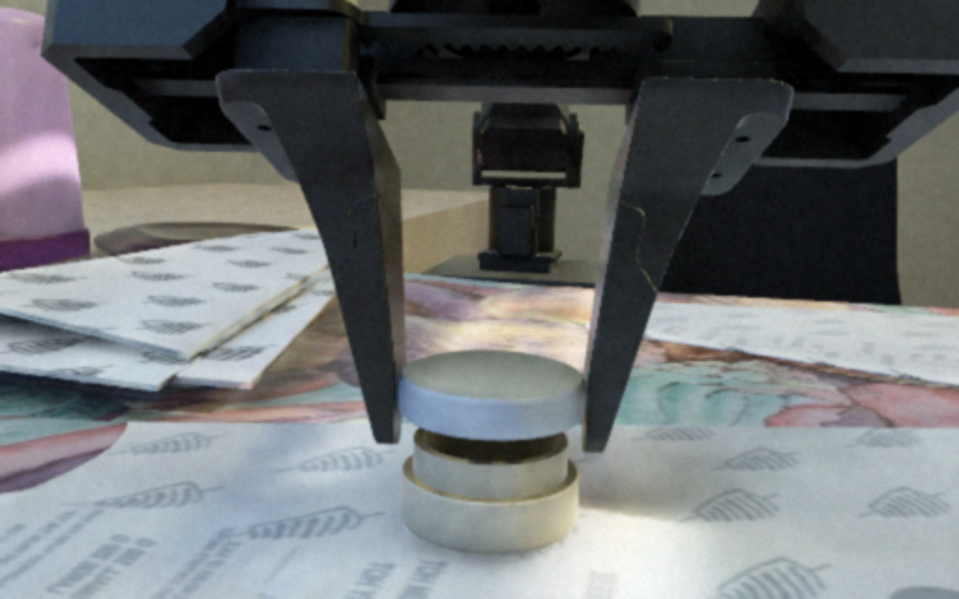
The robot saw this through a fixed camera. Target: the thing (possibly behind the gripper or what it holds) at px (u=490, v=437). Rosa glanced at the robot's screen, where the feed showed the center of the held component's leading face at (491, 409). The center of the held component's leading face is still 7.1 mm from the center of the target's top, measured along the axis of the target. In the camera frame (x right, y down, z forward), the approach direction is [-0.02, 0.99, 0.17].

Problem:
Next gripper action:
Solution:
Shift the held component 2.9 mm farther from the camera. Then slide it straight on.

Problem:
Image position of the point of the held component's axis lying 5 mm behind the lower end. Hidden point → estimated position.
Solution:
(492, 386)

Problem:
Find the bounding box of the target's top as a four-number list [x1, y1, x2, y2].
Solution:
[413, 413, 568, 465]

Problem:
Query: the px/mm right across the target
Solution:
4.6

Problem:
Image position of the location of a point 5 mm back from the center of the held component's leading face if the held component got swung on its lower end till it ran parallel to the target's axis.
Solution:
(492, 386)

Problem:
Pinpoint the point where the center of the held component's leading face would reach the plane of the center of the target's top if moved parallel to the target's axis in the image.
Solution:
(490, 441)

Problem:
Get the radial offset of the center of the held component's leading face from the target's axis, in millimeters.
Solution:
2.9 mm
